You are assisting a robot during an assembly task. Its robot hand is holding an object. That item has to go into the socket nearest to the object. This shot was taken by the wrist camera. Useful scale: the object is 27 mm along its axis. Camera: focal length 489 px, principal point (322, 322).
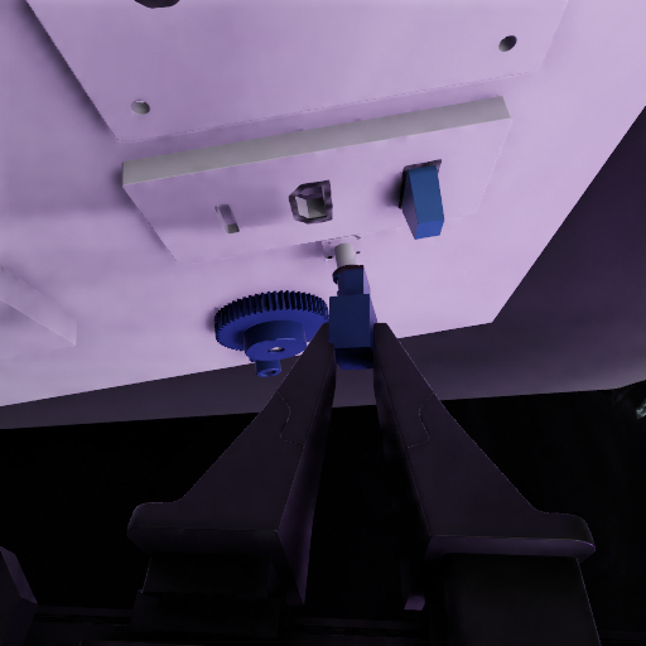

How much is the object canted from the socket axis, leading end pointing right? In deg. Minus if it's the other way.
10.4
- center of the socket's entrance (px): (311, 204)
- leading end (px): (354, 278)
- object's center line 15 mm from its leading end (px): (354, 322)
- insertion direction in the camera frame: [-0.16, -0.92, 0.37]
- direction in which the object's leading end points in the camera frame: [0.03, -0.93, 0.37]
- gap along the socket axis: 30.2 mm
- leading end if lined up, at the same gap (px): (325, 283)
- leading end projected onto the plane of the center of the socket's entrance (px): (338, 199)
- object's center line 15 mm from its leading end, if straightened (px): (363, 321)
